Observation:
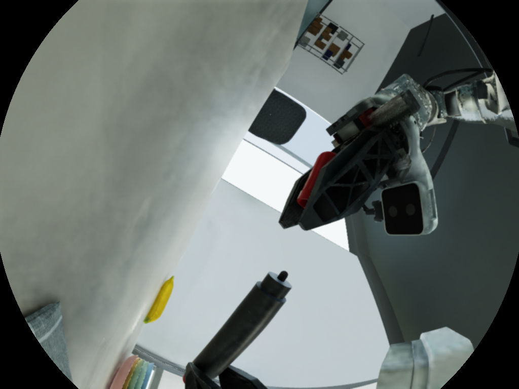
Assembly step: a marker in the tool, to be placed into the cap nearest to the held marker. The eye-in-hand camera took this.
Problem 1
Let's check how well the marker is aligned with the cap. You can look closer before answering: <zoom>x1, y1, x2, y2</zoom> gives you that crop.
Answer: <zoom>190, 159, 420, 389</zoom>
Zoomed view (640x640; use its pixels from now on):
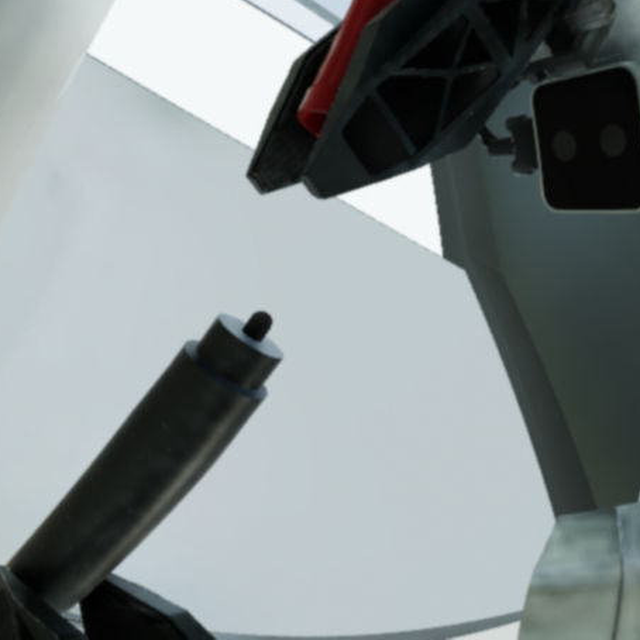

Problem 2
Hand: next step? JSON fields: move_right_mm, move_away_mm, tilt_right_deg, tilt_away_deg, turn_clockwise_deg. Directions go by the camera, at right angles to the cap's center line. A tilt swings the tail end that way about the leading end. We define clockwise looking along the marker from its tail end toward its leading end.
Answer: {"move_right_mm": -2.1, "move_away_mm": 0.4, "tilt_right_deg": 7, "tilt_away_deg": -7, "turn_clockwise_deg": 0}
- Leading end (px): [267, 312]
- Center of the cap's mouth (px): [340, 132]
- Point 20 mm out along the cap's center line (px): [296, 229]
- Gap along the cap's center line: 36 mm
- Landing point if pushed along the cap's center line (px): [350, 136]
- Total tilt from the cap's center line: 10°
